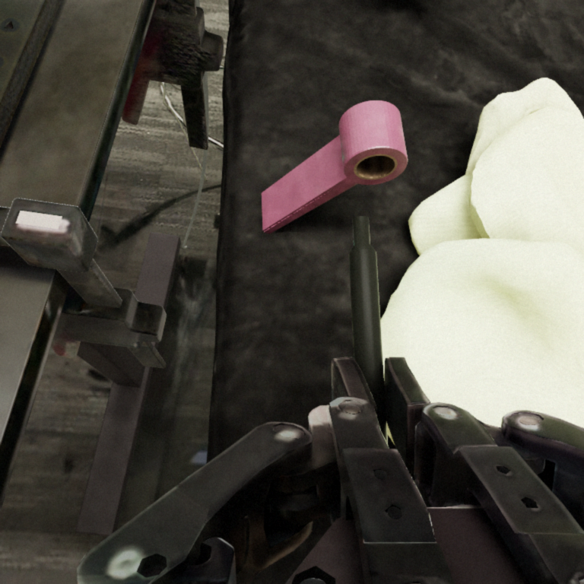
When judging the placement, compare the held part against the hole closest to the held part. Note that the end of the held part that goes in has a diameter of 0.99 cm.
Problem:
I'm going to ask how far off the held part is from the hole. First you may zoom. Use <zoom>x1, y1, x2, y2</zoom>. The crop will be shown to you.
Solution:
<zoom>200, 100, 440, 340</zoom>
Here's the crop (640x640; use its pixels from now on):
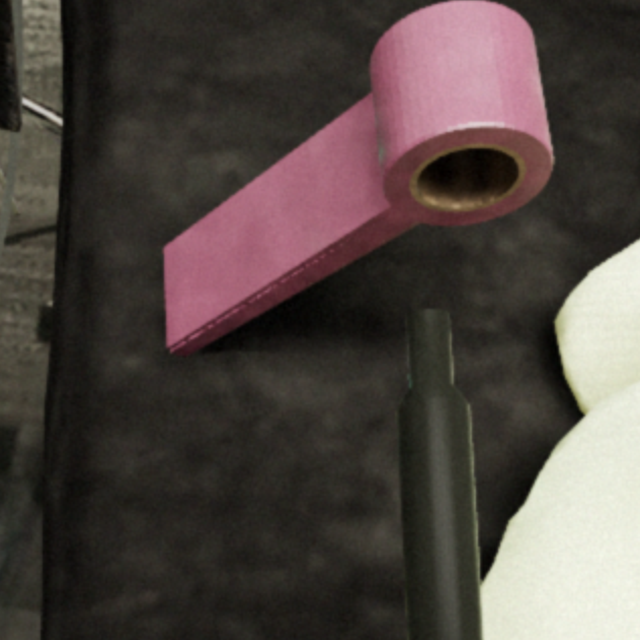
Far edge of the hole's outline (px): [470, 207]
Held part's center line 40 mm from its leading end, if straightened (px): [459, 594]
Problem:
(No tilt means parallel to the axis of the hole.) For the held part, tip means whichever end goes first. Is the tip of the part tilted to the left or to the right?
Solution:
The tip is tilted to the right.
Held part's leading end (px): [427, 315]
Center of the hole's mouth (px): [467, 179]
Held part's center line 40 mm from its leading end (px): [443, 606]
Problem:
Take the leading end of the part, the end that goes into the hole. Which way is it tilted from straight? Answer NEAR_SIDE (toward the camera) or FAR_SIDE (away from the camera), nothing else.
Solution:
NEAR_SIDE
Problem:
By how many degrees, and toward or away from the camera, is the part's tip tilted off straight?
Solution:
11.4 degrees, toward the camera.
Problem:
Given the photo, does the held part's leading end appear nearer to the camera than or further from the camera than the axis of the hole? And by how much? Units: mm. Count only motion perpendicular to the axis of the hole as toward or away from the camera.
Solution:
Nearer, 5.0 mm
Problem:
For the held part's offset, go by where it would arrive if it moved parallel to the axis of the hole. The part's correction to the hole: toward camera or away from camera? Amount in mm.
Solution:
Away from camera, 5.0 mm.
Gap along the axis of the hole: 24.0 mm
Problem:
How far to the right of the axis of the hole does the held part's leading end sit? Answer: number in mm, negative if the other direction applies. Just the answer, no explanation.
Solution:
-7.9
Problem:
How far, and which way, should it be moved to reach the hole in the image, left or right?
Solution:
7.9 mm right
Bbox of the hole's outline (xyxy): [416, 147, 519, 208]
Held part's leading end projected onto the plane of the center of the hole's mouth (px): [410, 168]
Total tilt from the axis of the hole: 11.9 degrees
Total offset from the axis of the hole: 9.4 mm
